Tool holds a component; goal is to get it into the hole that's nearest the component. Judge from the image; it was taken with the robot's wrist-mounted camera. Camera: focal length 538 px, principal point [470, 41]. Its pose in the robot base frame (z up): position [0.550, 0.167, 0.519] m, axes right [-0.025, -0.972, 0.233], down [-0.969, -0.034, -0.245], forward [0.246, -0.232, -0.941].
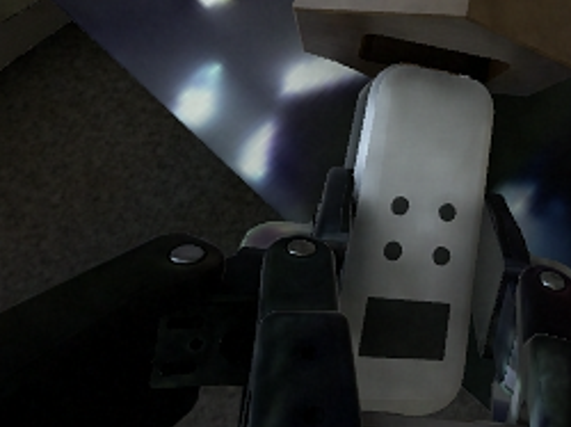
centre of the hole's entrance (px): [431, 61]
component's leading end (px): [428, 76]
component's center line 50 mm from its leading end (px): [399, 265]
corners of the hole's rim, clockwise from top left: [363, 31], [516, 63], [483, 84], [357, 59]
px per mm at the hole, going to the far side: 0.9
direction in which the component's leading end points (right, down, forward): [0.13, -0.94, 0.31]
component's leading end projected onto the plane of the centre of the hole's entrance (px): [429, 70]

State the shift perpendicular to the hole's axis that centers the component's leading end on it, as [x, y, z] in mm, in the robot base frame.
[0.3, 1.5, 10.7]

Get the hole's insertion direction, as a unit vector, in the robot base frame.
[0.98, -0.18, 0.00]

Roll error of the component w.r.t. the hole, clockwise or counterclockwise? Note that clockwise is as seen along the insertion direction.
clockwise

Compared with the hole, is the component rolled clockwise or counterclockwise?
clockwise

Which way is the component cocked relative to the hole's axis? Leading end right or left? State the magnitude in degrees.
left, 1 degree

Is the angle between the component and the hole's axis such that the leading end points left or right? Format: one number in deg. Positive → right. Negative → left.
-1

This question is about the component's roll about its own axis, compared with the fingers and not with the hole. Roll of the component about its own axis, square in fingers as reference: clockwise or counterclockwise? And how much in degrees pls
clockwise, 10 degrees

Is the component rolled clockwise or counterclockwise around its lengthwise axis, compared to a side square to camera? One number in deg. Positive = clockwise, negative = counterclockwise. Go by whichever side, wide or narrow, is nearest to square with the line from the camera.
16

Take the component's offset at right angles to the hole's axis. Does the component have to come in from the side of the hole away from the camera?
Yes

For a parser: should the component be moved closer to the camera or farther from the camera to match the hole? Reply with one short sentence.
It should be moved closer to the camera.

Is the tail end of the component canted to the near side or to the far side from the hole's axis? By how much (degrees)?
near side, 2 degrees

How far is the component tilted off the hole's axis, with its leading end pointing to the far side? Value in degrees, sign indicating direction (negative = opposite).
2

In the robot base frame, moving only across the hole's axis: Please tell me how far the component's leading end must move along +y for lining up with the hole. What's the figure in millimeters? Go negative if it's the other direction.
1.5
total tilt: 2 degrees
